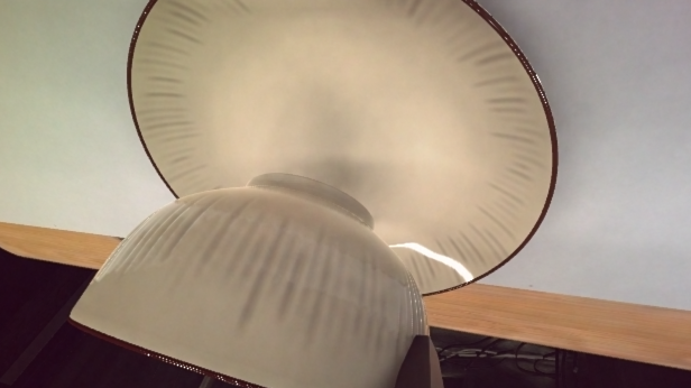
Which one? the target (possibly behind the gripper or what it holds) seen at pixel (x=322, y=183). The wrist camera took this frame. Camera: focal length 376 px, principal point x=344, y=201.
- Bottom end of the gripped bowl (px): x=311, y=207
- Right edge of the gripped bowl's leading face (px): x=372, y=229
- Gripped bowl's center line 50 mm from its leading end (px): x=268, y=329
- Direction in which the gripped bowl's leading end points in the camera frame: [0.27, -0.87, 0.40]
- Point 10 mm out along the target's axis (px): x=315, y=199
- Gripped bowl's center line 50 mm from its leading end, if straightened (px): x=262, y=315
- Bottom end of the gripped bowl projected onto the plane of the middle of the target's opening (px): x=321, y=185
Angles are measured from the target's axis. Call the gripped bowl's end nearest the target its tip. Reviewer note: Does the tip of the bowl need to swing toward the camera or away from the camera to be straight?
The tip needs to swing 18° away from the camera.
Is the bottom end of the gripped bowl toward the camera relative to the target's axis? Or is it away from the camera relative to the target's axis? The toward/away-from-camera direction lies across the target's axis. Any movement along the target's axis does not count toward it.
Away
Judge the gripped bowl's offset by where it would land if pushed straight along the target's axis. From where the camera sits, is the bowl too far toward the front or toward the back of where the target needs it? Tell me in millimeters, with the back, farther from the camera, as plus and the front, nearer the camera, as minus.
+1.3 mm
